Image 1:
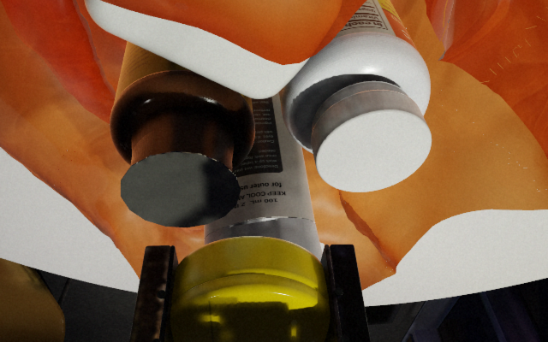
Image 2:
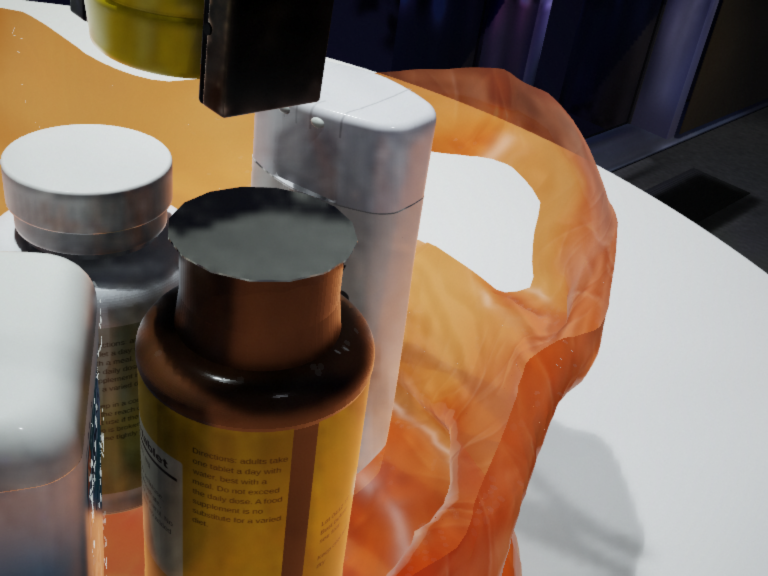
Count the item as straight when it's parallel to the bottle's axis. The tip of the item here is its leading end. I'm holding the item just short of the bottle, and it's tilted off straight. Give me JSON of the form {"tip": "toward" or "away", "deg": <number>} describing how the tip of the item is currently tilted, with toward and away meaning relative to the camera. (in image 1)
{"tip": "away", "deg": 4}
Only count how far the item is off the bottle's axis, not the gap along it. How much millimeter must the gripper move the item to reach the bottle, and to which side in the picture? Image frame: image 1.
19.2 mm to the left
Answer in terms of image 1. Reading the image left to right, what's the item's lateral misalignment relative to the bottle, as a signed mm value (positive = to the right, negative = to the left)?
+19.2 mm
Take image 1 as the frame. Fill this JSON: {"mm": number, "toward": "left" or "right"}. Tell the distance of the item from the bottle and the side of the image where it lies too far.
{"mm": 19.2, "toward": "right"}
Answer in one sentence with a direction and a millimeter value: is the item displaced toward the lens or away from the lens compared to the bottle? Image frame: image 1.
It is displaced 2.7 mm toward the lens.
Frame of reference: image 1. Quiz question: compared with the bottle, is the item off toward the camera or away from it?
Toward it
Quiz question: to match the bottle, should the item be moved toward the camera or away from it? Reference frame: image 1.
Away from it
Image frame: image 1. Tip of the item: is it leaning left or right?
Right.
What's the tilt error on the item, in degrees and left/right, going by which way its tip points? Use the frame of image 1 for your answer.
3° right
